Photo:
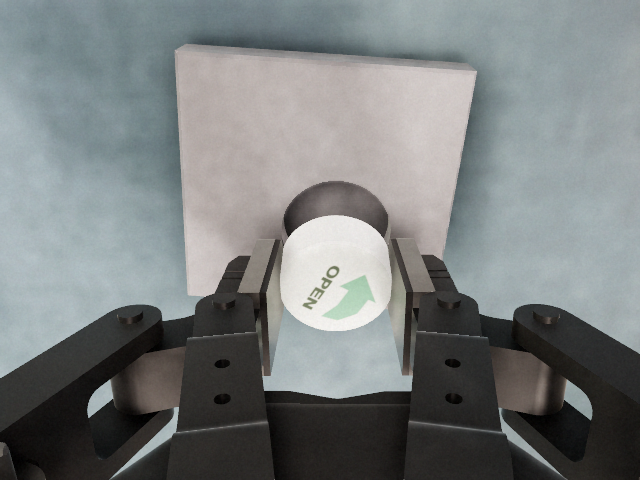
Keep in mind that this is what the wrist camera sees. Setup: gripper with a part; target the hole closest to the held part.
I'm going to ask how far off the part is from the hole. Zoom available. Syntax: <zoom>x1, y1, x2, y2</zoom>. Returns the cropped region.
<zoom>220, 150, 420, 350</zoom>
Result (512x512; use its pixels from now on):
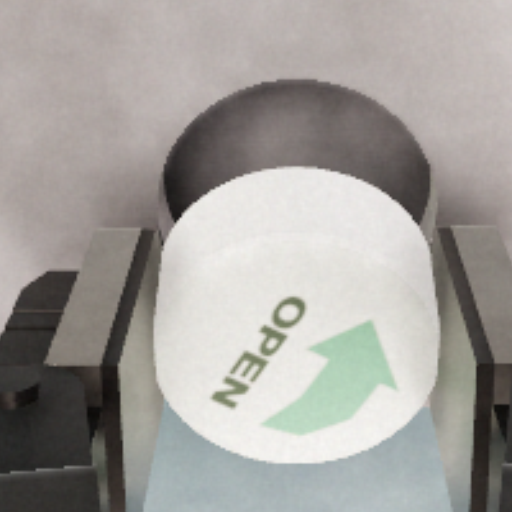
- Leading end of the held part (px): (295, 284)
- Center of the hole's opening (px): (296, 210)
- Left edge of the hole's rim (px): (157, 208)
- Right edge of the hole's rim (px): (436, 212)
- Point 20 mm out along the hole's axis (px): (295, 293)
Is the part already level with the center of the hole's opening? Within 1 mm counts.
No
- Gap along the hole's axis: 7.0 mm
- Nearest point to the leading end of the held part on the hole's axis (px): (296, 237)
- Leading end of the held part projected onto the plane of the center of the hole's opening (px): (295, 256)
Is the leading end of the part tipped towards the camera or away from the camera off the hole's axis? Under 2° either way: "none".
Towards
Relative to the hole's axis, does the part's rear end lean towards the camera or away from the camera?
Away
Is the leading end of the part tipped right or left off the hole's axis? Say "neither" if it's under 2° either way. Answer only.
neither
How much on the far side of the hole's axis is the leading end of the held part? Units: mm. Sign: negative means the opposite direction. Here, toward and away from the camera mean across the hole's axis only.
6.2
